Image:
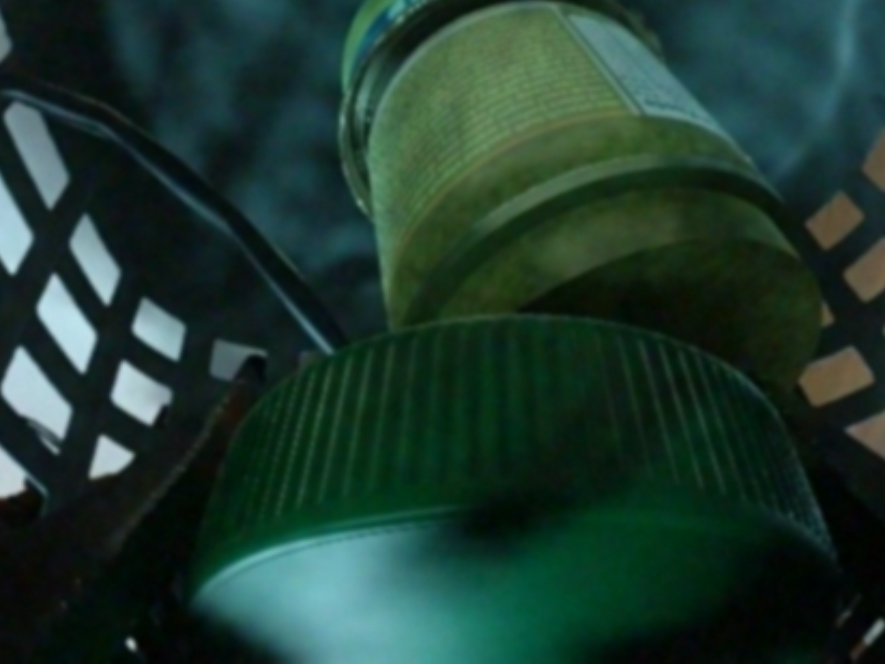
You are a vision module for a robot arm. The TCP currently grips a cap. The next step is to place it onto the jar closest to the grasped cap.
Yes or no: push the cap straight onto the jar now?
No. Swing the cap's rear end 7° right and 12° farther from the camera, pivoting on its leading end. Shift the cap 21 mm right and 9 mm farther from the camera. Then push it straight on.

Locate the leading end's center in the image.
[509, 537]

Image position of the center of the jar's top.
[642, 402]

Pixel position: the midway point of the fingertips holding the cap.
[501, 427]

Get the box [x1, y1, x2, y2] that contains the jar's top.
[431, 239, 826, 510]

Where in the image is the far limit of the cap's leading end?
[562, 650]

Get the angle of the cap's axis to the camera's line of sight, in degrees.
55°

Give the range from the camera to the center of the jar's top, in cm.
10.0 cm

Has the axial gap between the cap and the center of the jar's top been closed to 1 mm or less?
No

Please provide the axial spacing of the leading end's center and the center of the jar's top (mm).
18 mm

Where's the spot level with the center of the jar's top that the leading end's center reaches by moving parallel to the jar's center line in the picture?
[480, 419]
